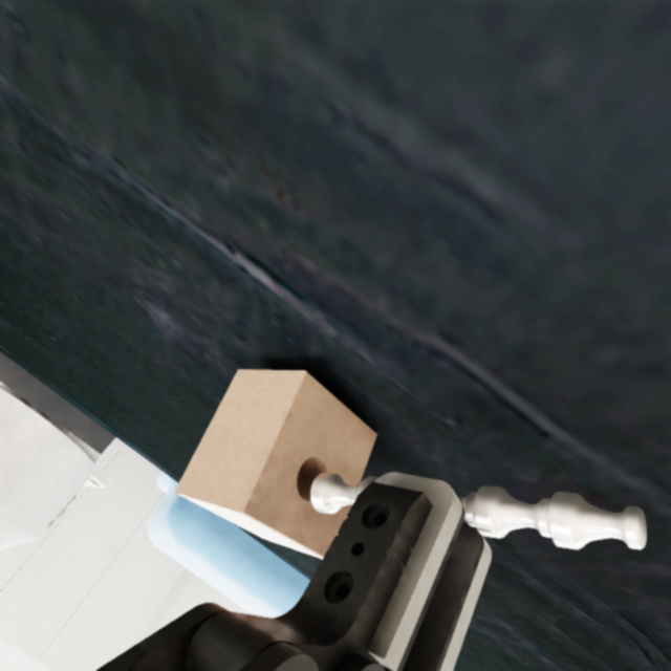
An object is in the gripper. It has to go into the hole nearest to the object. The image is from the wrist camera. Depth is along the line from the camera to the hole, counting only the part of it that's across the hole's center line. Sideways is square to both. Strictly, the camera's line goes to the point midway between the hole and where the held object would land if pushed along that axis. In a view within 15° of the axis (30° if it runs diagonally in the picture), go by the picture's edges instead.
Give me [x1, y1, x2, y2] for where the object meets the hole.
[230, 430, 380, 580]
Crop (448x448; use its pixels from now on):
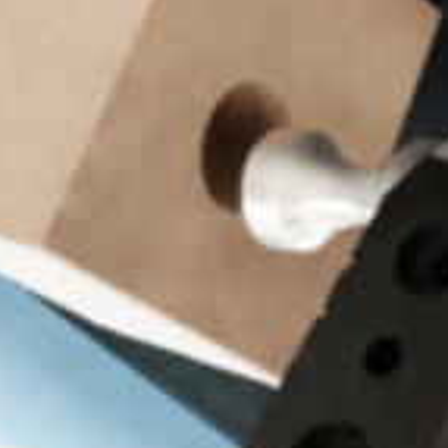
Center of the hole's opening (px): (247, 146)
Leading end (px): (277, 186)
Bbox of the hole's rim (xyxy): [201, 81, 291, 213]
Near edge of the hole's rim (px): (203, 136)
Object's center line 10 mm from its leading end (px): (359, 196)
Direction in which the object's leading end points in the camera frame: [-0.77, 0.10, 0.63]
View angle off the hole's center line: 47 degrees
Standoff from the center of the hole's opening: 12.8 mm
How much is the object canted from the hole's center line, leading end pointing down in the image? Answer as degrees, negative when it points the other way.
5
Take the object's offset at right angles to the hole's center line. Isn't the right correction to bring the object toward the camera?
No
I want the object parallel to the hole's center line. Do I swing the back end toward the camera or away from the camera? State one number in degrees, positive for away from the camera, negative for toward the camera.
-1
